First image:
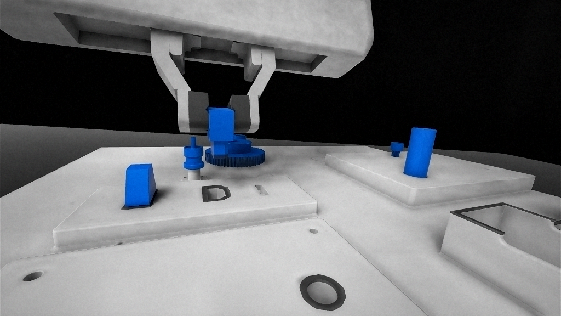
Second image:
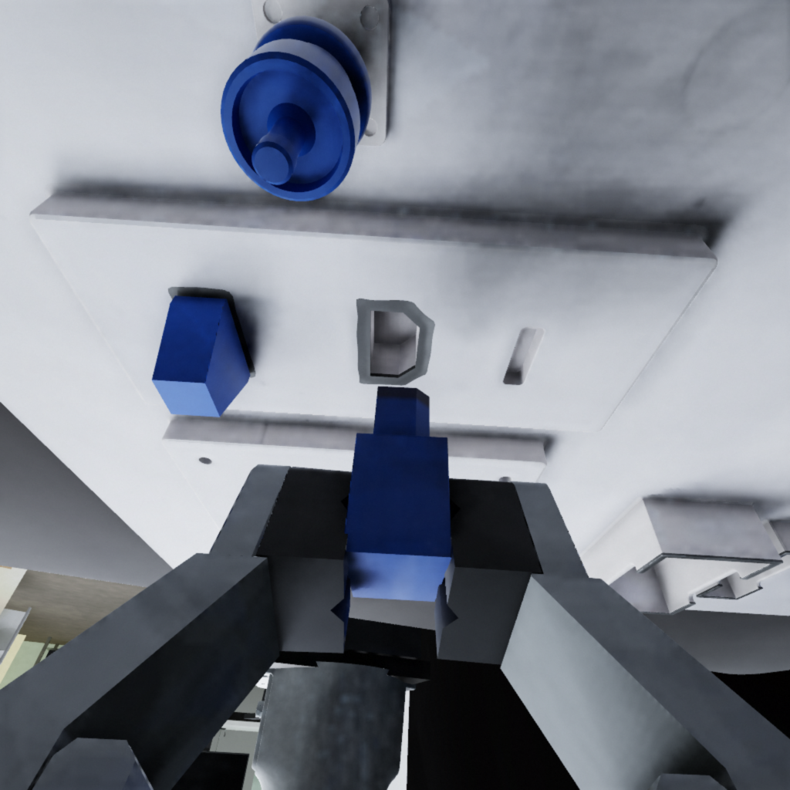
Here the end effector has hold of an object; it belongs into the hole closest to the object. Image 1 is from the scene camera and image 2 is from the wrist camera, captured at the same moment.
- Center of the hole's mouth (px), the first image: [216, 192]
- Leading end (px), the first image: [219, 154]
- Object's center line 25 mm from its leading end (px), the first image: [219, 110]
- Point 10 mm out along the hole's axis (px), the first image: [216, 176]
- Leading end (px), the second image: [402, 418]
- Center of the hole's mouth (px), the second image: [393, 347]
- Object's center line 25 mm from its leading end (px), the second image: [395, 572]
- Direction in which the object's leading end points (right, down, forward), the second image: [0.05, -0.78, 0.62]
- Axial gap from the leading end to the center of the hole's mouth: 21.6 mm
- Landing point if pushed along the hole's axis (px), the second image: [405, 333]
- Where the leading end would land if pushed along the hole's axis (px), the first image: [219, 189]
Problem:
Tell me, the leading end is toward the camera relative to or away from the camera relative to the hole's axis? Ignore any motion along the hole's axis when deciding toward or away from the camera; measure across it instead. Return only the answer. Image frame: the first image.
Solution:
Away
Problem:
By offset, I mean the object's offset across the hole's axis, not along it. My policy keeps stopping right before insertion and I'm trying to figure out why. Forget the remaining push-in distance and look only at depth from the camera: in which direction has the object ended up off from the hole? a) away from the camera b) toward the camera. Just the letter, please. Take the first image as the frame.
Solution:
a
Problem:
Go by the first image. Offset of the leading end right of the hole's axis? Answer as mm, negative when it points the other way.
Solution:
1.9
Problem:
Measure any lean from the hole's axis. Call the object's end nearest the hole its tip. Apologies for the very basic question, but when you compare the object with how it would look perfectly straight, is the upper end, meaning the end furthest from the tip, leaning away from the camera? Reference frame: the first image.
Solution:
No
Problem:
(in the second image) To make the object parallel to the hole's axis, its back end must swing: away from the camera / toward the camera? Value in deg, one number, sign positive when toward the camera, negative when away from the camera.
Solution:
2
